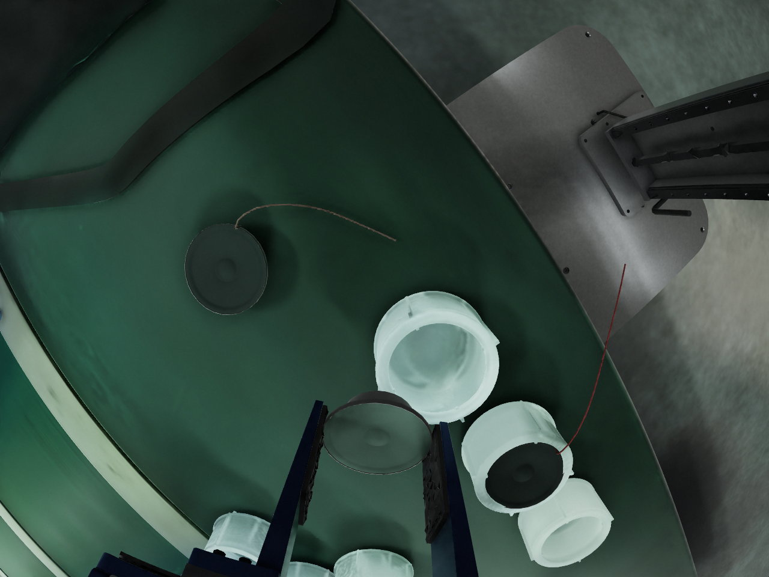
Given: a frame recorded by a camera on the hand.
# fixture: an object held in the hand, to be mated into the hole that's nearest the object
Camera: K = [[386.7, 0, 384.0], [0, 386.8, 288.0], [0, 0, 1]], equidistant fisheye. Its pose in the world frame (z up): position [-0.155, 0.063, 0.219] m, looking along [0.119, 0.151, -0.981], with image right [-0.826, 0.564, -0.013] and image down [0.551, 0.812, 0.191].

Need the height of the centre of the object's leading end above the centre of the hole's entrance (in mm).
6.0
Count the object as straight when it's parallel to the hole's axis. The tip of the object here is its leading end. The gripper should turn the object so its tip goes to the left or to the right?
So the tip goes to the left.
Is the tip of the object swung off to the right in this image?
Yes.
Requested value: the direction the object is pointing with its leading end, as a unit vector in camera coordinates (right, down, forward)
[0.04, -0.44, 0.90]
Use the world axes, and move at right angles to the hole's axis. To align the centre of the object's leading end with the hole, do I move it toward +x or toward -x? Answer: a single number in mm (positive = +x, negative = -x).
-36.0
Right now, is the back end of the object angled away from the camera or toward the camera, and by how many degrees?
Away from the camera, 15 degrees
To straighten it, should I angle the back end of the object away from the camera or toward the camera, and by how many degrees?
Toward the camera, 15 degrees
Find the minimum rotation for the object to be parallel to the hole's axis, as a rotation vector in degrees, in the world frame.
[11, -10, 0]
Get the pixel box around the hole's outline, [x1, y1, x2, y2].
[388, 323, 486, 414]
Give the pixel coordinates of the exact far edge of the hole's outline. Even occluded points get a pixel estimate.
[441, 414]
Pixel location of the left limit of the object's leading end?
[346, 414]
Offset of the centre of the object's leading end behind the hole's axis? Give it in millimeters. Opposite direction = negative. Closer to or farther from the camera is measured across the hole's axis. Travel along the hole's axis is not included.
17.1
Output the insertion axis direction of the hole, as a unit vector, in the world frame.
[0.00, 0.00, -1.00]
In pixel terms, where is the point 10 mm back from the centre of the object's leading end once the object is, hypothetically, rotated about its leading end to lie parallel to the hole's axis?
[378, 423]
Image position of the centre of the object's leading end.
[378, 413]
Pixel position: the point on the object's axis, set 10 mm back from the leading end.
[377, 427]
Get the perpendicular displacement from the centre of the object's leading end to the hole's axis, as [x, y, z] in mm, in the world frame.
[-36.0, -0.3, 0.0]
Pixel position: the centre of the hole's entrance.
[438, 371]
